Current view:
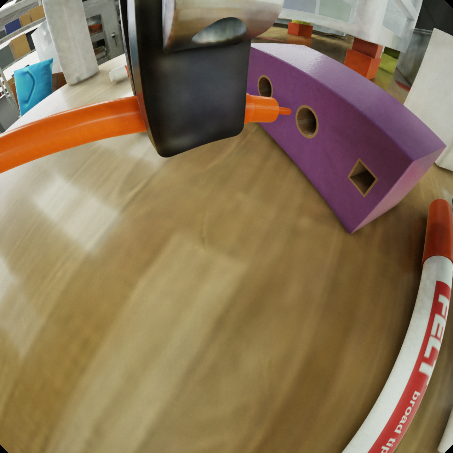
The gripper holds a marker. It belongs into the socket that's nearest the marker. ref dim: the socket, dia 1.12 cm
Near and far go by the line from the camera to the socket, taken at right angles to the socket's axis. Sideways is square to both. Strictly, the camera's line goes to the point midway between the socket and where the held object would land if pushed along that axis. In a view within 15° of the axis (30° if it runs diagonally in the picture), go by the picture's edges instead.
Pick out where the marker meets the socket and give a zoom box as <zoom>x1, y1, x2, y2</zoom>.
<zoom>240, 50, 340, 150</zoom>
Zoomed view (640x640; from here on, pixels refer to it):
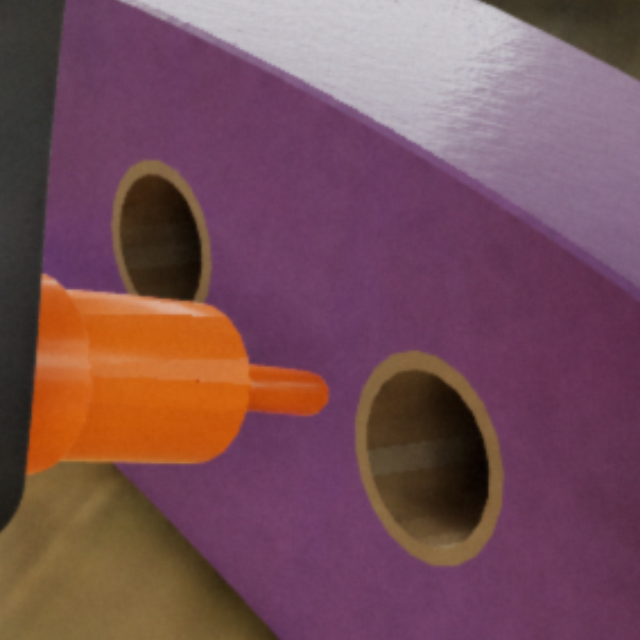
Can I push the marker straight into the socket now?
No. Tilt the marker's back end 9° down in the image and 11° away from the camera, pivoting on its leading end. Shift the marker 5 mm down in the image and 2 mm away from the camera. Then push it straight in.
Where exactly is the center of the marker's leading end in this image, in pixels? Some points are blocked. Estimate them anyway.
(322, 394)
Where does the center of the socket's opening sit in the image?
(425, 459)
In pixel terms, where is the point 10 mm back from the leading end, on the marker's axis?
(187, 384)
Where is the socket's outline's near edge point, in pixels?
(487, 453)
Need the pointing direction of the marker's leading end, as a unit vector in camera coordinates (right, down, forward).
[0.86, -0.27, 0.43]
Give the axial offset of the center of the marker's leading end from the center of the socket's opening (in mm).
8
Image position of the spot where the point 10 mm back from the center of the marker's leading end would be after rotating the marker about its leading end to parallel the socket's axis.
(170, 417)
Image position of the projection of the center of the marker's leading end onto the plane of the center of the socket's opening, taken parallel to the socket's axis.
(433, 381)
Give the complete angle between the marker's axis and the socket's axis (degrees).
14
